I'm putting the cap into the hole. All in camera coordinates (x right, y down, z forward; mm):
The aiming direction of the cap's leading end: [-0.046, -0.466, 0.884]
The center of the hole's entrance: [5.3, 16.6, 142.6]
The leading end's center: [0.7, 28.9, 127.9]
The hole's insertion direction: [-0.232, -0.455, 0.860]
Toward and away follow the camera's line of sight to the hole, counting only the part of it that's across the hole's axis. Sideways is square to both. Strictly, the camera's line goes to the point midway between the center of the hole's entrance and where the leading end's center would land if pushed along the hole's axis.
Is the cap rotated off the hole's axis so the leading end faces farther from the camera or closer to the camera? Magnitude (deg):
Farther, 4°

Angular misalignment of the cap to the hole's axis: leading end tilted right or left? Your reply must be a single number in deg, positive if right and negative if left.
10

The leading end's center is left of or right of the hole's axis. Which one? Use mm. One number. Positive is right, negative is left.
-10
